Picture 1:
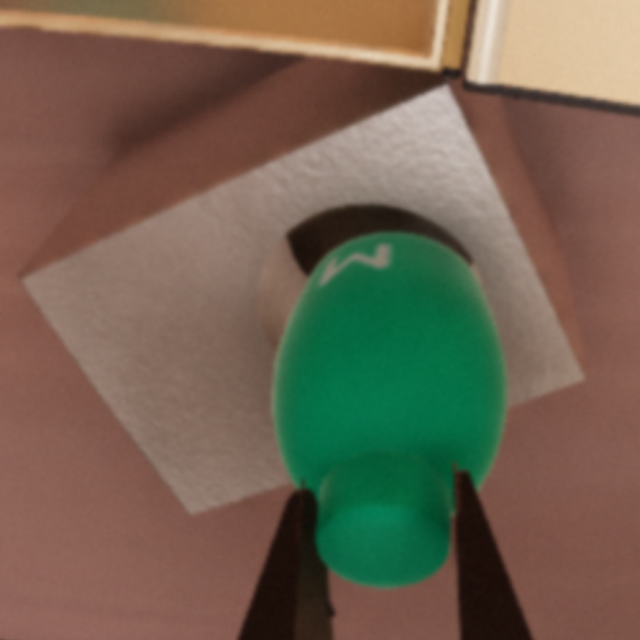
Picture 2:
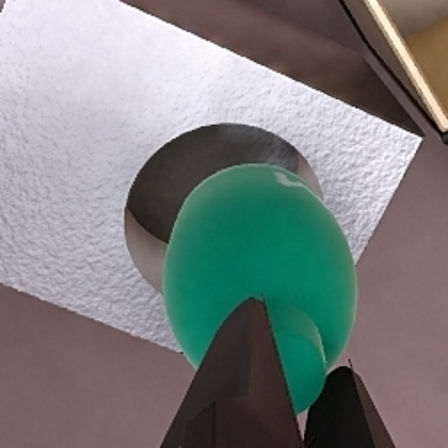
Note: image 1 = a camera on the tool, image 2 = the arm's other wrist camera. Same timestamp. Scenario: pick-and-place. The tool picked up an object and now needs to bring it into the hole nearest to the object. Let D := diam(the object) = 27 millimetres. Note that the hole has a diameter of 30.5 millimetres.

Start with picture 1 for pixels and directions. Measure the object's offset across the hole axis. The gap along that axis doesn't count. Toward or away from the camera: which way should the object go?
Away from the camera
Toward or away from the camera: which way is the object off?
Toward the camera
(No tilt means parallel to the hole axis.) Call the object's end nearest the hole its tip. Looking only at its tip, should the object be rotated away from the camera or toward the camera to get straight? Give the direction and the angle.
Away from the camera, 5.2°
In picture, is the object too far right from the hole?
Yes
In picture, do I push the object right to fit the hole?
No
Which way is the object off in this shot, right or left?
It's off to the right.
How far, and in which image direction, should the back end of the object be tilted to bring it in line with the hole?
2.0° to the left
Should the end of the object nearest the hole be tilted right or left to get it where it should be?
right
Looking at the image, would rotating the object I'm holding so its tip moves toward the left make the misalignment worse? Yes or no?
Yes
